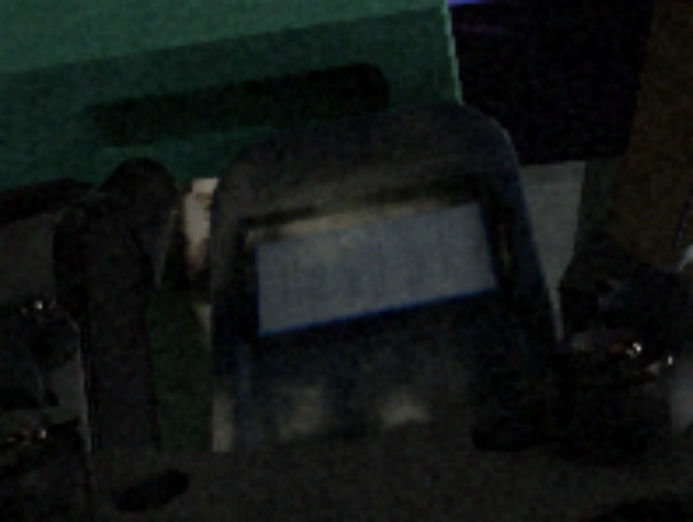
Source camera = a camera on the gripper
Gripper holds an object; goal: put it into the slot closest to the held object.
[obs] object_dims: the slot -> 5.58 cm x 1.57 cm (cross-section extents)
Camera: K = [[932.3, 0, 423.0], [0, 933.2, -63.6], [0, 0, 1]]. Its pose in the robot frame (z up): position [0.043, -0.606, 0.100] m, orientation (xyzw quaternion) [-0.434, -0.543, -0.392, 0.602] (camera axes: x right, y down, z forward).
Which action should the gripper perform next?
Tilt the object's tail end 4 deg left and 8 deg toward the camera, pivoting on its leading end. Move the object 21.9 mm left. Then guide it straight in.

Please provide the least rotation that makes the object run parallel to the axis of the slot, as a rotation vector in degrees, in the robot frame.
[2, 3, -8]

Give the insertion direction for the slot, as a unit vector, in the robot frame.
[-0.88, 0.48, 0.00]

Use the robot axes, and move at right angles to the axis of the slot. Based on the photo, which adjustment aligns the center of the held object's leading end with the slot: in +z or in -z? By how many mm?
-z, 21.6 mm
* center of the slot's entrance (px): (235, 110)
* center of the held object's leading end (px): (357, 125)
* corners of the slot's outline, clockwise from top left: (67, 107), (381, 59), (394, 113), (100, 158)
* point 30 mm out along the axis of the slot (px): (225, 265)
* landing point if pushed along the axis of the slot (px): (357, 109)
